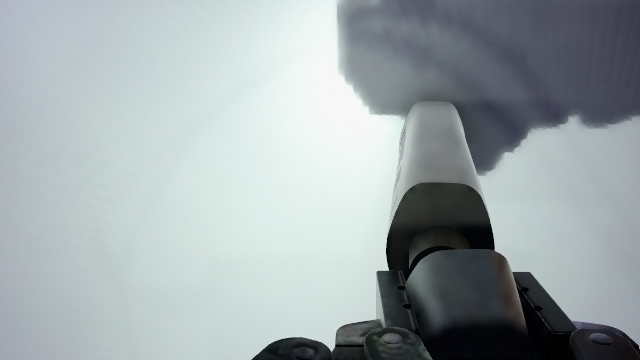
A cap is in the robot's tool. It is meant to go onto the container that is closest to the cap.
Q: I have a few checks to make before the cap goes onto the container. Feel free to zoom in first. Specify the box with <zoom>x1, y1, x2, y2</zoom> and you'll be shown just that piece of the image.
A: <zoom>380, 120, 620, 360</zoom>
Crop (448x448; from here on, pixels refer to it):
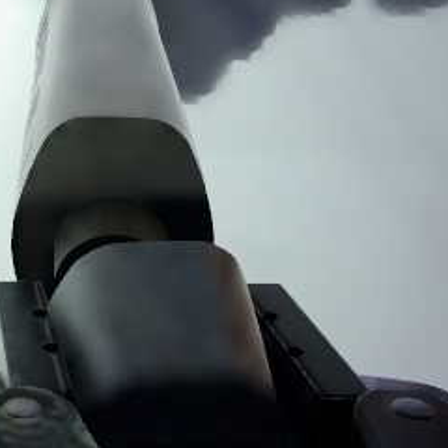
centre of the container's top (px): (114, 288)
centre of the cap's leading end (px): (142, 351)
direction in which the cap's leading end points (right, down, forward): [0.01, -0.62, 0.78]
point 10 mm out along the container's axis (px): (117, 325)
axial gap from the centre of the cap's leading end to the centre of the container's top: 7.9 mm
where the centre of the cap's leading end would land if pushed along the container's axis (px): (138, 321)
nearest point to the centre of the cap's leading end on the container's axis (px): (117, 317)
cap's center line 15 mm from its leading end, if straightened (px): (149, 417)
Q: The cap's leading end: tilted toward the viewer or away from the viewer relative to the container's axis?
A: toward
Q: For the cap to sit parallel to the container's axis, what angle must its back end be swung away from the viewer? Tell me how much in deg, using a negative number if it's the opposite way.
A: -17
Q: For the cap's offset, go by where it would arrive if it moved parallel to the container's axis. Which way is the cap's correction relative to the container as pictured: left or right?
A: Left
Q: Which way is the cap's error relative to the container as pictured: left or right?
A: Right
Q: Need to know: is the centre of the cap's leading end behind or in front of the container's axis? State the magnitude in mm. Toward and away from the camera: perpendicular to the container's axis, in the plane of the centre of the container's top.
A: behind, 6.0 mm
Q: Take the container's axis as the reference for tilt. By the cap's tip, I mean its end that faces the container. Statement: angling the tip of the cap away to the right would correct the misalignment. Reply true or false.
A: true
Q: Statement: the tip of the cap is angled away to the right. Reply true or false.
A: false
